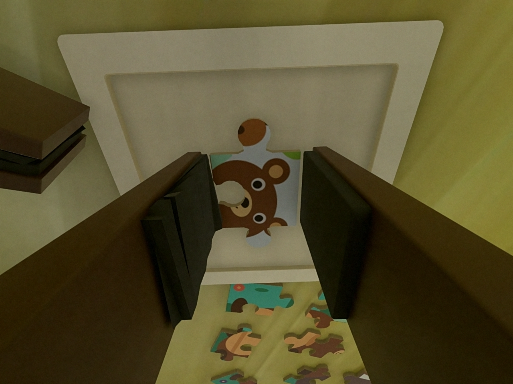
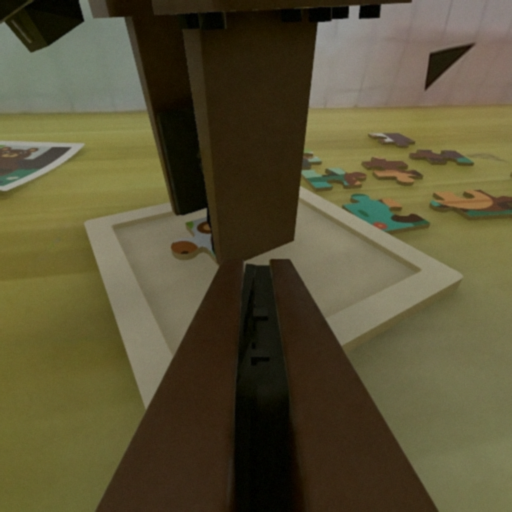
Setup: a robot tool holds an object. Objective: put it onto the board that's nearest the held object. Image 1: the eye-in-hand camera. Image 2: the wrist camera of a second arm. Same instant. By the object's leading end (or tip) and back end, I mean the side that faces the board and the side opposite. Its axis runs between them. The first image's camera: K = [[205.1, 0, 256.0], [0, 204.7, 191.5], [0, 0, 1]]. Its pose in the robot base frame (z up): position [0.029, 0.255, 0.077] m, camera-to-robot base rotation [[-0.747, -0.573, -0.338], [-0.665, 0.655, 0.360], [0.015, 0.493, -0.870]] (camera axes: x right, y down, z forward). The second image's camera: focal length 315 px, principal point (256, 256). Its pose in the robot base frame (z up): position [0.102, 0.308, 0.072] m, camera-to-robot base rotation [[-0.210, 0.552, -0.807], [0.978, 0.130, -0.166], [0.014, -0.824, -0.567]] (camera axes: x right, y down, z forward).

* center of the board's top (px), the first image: (255, 193)
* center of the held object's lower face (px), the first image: (256, 190)
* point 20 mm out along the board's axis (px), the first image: (256, 223)
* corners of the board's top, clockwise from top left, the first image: (107, 74), (395, 63), (343, 263), (173, 269)
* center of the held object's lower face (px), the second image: (237, 234)
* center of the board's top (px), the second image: (252, 250)
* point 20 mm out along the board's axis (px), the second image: (252, 204)
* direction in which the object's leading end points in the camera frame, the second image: [0.01, 0.81, 0.59]
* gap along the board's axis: 9 mm
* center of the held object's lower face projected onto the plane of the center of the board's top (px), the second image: (237, 254)
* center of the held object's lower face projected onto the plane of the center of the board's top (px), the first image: (256, 179)
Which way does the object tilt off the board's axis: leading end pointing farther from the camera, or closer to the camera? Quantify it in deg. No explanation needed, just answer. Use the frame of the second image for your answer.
farther, 2°
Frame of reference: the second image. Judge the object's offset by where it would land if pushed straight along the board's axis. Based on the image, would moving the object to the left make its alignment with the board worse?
Yes
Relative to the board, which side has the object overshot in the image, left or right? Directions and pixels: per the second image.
Left
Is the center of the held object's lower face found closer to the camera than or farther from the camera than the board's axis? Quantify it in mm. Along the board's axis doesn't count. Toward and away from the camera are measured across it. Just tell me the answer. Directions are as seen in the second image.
closer, 3 mm
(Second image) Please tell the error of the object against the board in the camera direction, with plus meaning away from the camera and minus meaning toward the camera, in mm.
-3 mm
